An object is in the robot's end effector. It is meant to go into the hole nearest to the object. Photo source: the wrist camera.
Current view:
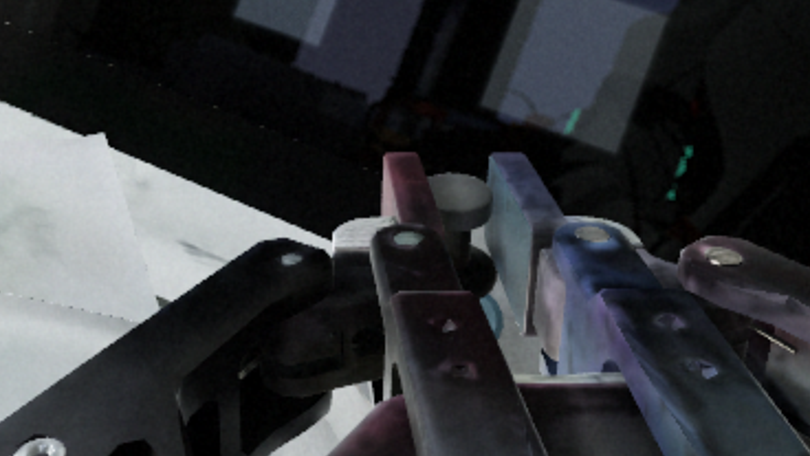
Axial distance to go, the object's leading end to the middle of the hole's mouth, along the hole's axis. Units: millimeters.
12.1 mm
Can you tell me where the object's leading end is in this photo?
[450, 277]
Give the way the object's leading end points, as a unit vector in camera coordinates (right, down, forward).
[0.03, 0.90, 0.44]
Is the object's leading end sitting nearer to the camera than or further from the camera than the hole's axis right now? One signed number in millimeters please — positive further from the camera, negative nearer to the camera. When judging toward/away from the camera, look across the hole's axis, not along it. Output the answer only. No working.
0.4
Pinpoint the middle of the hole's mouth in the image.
[449, 316]
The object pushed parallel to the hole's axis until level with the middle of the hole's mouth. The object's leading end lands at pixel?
[448, 315]
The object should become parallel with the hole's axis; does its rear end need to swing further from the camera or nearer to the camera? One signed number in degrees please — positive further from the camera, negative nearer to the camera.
-9
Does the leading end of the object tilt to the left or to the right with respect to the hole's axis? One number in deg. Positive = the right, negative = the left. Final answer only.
0
